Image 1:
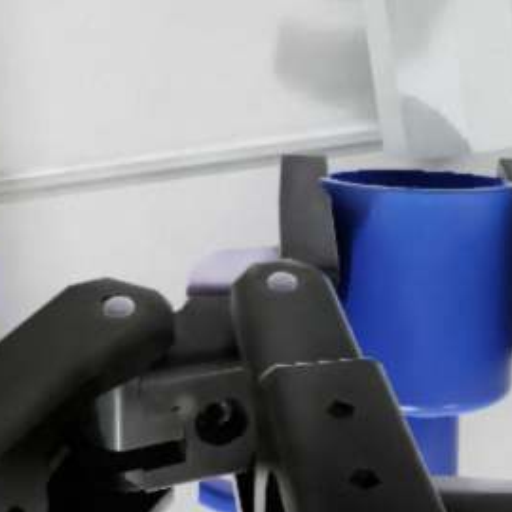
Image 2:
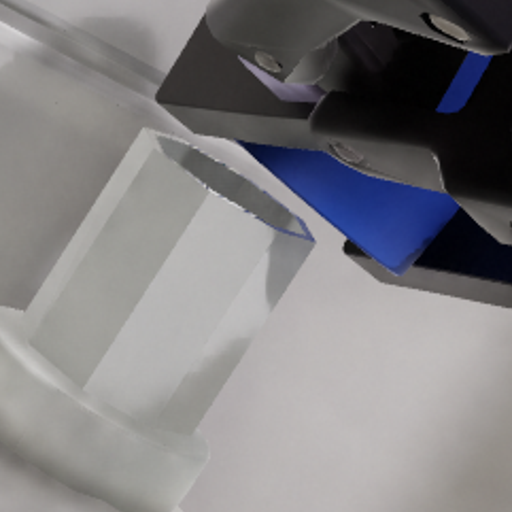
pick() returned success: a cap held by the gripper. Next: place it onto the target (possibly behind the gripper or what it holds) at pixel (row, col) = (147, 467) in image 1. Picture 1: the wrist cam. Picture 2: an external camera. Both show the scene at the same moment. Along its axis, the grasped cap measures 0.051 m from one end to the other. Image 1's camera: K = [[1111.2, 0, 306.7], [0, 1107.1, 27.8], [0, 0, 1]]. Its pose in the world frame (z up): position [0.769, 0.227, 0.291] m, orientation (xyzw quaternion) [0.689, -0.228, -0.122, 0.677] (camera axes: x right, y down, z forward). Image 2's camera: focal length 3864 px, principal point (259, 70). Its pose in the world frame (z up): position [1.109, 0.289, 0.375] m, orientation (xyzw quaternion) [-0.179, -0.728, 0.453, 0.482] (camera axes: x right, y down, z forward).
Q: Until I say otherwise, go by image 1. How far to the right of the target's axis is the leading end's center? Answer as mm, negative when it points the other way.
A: -8

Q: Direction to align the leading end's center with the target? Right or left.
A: Right

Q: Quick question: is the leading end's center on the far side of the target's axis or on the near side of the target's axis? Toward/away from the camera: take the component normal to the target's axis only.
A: Near side

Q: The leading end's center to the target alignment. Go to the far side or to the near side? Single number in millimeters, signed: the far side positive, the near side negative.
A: 3

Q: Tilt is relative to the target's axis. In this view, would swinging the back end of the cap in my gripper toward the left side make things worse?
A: Yes
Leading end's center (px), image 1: (416, 178)
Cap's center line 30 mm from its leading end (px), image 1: (412, 380)
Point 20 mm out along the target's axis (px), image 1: (486, 278)
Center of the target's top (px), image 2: (229, 184)
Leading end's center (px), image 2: (305, 197)
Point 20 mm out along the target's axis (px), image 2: (319, 45)
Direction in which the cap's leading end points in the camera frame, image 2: [-0.65, 0.76, 0.02]
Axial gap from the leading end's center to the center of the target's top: 3 mm
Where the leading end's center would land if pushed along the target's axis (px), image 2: (290, 220)
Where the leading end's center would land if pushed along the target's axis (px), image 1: (413, 156)
